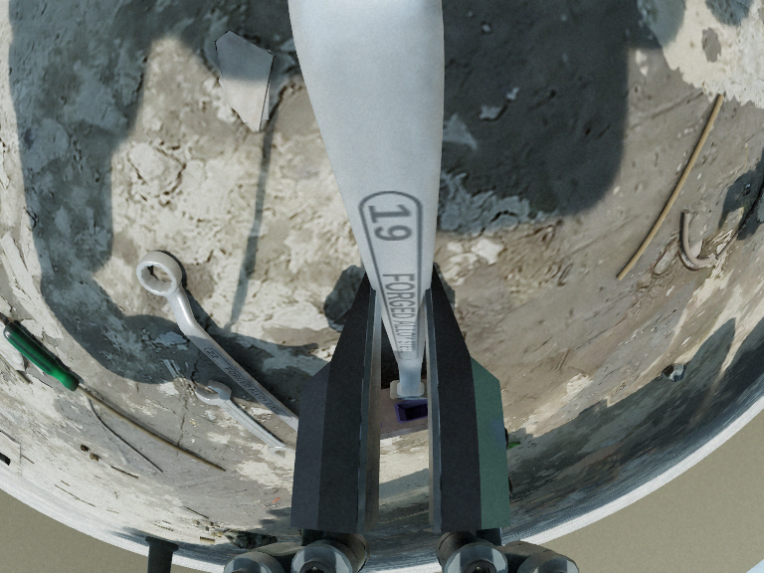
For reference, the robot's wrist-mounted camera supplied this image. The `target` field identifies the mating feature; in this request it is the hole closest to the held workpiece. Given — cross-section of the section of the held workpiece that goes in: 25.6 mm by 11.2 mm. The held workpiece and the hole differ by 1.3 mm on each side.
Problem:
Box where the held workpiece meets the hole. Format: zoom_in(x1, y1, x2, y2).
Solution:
zoom_in(360, 350, 460, 450)
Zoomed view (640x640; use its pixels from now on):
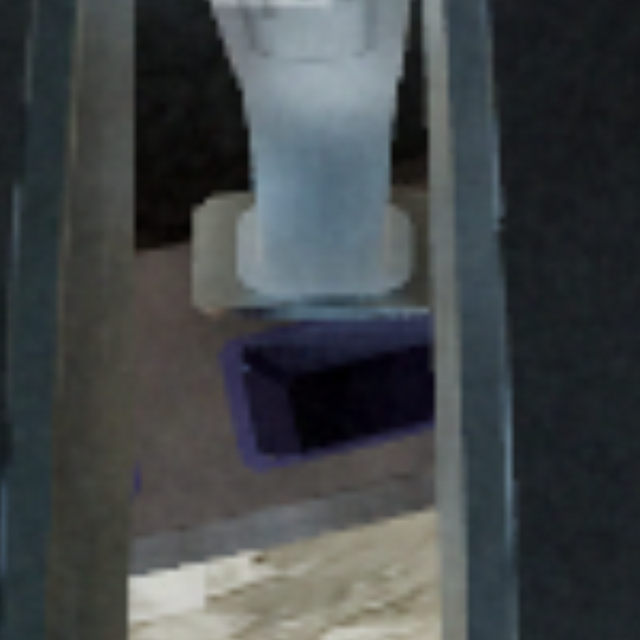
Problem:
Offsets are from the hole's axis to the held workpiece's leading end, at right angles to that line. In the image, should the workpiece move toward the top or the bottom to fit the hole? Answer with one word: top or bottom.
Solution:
bottom
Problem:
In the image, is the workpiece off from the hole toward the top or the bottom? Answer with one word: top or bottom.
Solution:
top
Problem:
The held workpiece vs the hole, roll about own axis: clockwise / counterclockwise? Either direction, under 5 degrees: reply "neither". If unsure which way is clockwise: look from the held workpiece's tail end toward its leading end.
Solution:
clockwise
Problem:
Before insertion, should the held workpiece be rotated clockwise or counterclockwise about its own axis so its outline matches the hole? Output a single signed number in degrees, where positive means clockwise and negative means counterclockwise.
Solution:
-13
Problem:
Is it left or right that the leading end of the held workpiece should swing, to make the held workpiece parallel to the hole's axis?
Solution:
right
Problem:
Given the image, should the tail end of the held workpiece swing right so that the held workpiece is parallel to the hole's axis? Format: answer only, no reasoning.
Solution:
no
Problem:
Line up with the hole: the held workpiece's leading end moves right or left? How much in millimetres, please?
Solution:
1 mm right
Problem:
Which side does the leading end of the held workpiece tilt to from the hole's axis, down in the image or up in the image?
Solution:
up
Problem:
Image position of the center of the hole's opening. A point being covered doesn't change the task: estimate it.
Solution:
x=369, y=374
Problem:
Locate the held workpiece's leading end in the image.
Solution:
x=326, y=266
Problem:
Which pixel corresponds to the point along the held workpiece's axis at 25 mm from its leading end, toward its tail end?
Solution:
x=324, y=244
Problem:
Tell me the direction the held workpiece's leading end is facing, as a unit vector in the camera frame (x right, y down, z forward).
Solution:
[0.09, 0.38, 0.92]
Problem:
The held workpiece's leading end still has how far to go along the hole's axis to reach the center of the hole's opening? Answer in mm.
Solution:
Unclear when looking along the axis: about 8 to 33 mm. A side view would settle it.
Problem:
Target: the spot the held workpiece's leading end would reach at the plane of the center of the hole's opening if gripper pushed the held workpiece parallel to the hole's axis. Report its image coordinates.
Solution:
x=358, y=299
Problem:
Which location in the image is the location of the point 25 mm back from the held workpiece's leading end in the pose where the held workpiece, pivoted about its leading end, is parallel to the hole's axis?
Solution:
x=282, y=221
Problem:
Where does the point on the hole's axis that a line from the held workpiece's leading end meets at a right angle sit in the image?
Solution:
x=339, y=349
